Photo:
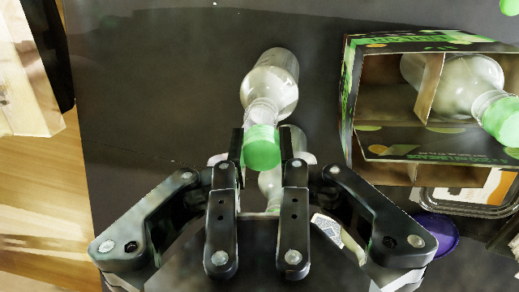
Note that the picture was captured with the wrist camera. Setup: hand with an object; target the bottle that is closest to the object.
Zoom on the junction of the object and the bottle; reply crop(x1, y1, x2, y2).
crop(210, 70, 310, 170)
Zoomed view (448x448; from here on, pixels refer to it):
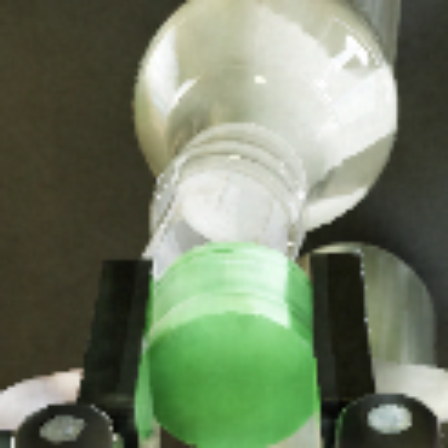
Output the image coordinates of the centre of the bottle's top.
(211, 266)
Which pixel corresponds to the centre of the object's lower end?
(232, 312)
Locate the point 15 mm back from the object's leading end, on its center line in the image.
(232, 375)
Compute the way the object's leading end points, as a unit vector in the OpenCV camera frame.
[0.01, -0.60, 0.80]
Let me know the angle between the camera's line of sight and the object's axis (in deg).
36°
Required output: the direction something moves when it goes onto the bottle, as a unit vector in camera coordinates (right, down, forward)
[0.14, -0.48, 0.86]
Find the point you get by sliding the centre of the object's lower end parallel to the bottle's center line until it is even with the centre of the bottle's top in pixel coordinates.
(236, 301)
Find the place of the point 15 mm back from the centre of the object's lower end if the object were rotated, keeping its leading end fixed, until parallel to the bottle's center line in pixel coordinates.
(218, 363)
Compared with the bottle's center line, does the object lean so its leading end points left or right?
Left
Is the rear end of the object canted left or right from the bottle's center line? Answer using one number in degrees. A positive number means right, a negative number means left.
9
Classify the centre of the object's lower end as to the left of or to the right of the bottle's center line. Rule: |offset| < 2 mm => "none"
Right
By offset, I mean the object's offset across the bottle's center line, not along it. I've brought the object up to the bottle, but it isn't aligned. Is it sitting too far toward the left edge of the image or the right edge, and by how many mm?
The right edge, 5.0 mm
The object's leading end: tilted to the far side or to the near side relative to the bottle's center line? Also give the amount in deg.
Near side, 6°
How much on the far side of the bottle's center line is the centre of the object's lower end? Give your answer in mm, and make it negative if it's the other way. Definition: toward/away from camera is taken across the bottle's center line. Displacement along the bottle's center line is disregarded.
4.3
